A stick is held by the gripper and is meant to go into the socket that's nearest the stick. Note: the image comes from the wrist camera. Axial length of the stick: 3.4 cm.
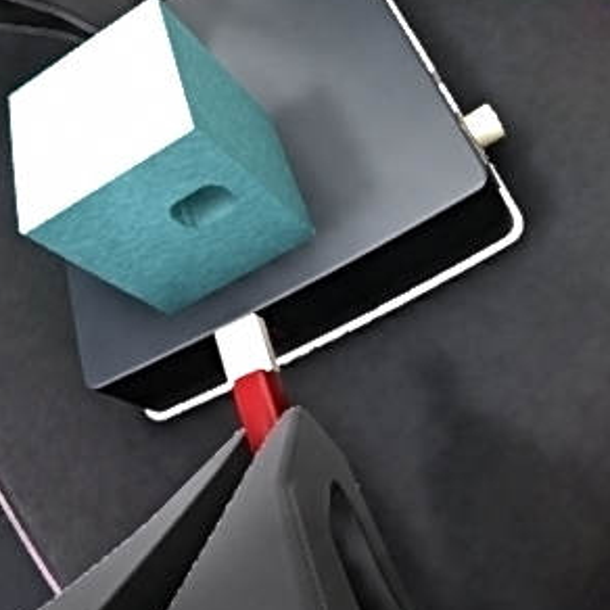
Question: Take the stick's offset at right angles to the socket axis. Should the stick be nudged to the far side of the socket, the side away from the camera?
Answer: No

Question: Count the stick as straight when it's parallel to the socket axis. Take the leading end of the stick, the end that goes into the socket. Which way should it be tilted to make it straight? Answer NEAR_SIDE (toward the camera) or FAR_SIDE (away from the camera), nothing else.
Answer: FAR_SIDE

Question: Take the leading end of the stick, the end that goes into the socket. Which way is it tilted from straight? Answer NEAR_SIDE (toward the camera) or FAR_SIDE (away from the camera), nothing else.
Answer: NEAR_SIDE
